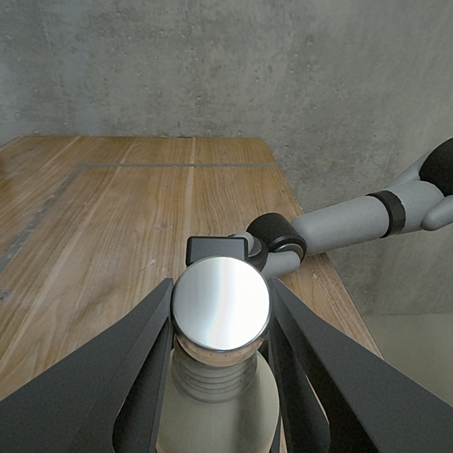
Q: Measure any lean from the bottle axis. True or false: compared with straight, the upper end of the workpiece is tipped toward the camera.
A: True

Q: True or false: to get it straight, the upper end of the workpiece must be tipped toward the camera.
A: False

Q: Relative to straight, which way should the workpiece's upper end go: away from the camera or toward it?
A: Its upper end should go away from the camera.

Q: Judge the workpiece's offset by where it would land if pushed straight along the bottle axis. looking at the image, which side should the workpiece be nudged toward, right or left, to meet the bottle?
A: left

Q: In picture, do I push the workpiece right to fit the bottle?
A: No

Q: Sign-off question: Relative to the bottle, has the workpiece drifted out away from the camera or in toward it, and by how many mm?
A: Out away from the camera, 1.0 mm

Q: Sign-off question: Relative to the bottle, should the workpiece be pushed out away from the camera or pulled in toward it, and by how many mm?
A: In toward the camera, 1.0 mm

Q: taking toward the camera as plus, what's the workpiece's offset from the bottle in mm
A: -1.0 mm
